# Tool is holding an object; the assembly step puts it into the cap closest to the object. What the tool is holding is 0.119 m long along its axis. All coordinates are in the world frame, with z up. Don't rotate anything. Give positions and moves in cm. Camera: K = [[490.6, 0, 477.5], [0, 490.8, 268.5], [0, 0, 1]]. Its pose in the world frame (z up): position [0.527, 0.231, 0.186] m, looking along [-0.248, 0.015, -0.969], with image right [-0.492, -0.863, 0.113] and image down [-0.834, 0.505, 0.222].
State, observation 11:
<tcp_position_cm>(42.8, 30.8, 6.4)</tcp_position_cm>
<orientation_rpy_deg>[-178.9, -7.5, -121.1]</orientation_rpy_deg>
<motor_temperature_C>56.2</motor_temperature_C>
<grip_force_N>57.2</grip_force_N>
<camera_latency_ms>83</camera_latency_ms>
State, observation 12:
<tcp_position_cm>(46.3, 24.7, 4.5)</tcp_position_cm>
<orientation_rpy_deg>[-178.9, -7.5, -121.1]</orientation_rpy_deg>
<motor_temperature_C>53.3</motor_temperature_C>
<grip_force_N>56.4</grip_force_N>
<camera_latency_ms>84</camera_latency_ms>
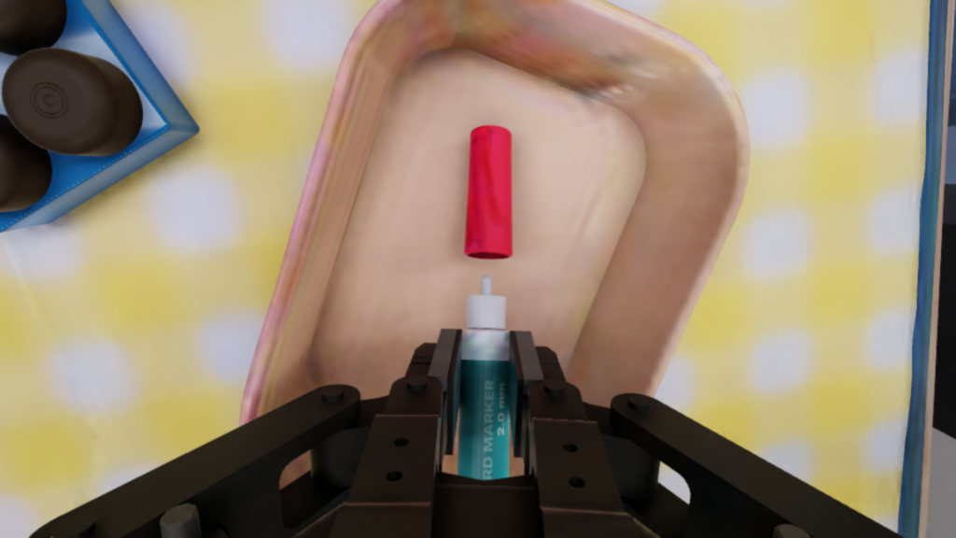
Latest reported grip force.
56.4 N

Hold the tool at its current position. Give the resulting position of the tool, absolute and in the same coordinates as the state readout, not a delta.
(46.3, 24.7, 4.5)

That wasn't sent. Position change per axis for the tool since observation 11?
(3.5, -6.1, -1.9)
